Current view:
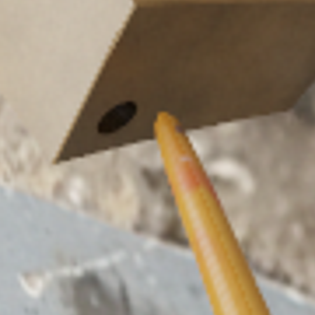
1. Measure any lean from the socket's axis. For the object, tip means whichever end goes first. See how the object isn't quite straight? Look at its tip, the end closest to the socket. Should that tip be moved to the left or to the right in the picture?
Left
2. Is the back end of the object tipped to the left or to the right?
left
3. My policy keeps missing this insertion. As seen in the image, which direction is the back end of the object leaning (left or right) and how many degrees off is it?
Left, 12 degrees
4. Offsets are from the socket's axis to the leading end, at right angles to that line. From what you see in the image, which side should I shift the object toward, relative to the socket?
The left
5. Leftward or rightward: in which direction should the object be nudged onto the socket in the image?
Leftward
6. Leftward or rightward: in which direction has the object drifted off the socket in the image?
Rightward
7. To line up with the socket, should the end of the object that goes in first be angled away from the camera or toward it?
toward
